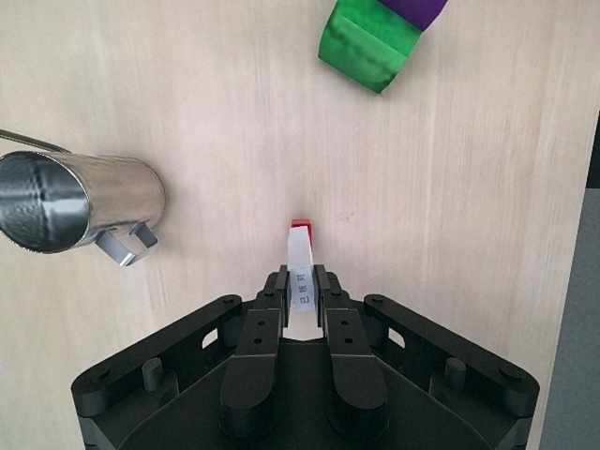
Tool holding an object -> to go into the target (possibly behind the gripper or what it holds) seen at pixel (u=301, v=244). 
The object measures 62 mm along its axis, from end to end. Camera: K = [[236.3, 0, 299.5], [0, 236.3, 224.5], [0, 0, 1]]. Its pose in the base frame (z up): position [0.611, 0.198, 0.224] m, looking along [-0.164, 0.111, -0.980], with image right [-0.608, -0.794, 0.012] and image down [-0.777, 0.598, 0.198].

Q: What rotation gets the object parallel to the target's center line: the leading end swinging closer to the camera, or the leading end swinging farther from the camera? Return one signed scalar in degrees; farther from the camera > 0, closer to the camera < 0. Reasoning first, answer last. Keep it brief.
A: Leading end at [301, 244]
50 mm back along its center line: [302, 278]
If it were straight, that would be at [302, 266]
The difference has a component of 13.4 px farther from the camera
At about 1.41 px/mm, that's 13.4 / 1.41 = 9.5 mm
Its back end leans asin(9.5 / 50) = 11° that way, so its leading end points closer to the camera
Final answer: 11
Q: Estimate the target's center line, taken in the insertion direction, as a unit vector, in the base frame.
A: [0.00, 0.00, -1.00]
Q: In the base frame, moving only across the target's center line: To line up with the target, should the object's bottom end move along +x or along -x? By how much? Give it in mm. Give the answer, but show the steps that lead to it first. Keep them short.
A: Move right ≈ 0.3 mm, along [-0.55, -0.83, 0.00]
Move farther from the camera ≈ 0.4 mm, along [-0.83, 0.55, 0.00]
x: 0.3 × -0.55 + 0.4 × -0.83 = -0.5 mm
Final answer: -x, 0.5 mm
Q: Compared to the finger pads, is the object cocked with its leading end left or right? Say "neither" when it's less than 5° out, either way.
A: neither
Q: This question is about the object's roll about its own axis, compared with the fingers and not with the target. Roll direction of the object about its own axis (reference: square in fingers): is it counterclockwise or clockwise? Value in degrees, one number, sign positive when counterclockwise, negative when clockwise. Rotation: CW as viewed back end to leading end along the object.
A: 9
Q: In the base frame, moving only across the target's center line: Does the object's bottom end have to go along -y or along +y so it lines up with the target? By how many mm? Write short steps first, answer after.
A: Move right ≈ 0.3 mm, along [-0.55, -0.83, 0.00]
Move farther from the camera ≈ 0.4 mm, along [-0.83, 0.55, 0.00]
y: 0.3 × -0.83 + 0.4 × 0.55 = 0.0 mm
Final answer: 0.0 mm
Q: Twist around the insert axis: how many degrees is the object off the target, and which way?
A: 8°, counterclockwise
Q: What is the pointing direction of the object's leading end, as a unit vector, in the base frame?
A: [0.15, -0.12, -0.98]
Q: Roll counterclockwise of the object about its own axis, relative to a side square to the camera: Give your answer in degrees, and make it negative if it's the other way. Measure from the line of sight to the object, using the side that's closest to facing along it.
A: 7
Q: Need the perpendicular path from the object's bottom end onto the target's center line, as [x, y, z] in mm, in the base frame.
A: [-0.5, 0.0, 0.0]
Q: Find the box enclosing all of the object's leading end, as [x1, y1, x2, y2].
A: [289, 225, 312, 262]
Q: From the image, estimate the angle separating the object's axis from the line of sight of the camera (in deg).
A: 27°
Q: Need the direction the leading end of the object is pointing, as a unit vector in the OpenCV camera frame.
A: [-0.01, -0.38, 0.92]
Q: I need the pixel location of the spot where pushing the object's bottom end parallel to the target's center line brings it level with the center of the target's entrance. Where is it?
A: [301, 243]
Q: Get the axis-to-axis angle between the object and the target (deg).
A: 11°
